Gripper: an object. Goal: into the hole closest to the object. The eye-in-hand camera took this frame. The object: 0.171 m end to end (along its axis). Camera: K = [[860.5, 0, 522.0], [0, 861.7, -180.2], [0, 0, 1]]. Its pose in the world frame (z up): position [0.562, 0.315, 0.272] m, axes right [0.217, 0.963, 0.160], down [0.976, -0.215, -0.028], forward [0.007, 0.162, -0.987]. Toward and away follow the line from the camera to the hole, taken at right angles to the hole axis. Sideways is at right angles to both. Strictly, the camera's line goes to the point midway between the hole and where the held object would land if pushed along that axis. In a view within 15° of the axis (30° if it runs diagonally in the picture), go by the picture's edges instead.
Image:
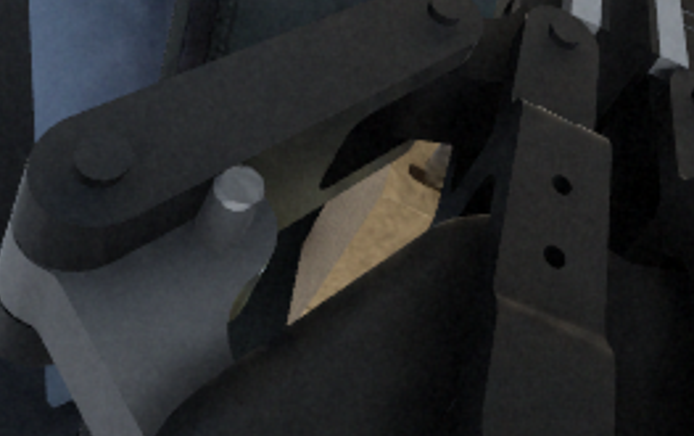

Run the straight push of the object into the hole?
Not yet. Tilt the object's back end 12° away from the viewer, pivoting on its leading end. Move the object 1.7 mm to the left and 1.9 mm away from the viewer. Then slide it straight in.

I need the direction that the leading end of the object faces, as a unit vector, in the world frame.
[0.61, -0.48, -0.63]

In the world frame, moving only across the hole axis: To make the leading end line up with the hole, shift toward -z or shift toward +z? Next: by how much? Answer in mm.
-z, 2.1 mm

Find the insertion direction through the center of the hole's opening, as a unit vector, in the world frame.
[0.68, -0.58, -0.46]

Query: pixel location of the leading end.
(435, 183)

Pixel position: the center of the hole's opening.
(429, 180)

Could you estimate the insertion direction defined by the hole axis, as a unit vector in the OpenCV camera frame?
[-0.48, 0.80, 0.36]

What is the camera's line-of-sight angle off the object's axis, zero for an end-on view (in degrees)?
35°

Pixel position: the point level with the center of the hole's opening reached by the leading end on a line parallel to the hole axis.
(431, 189)

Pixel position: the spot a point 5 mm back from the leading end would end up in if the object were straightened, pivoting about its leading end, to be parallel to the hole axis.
(444, 170)
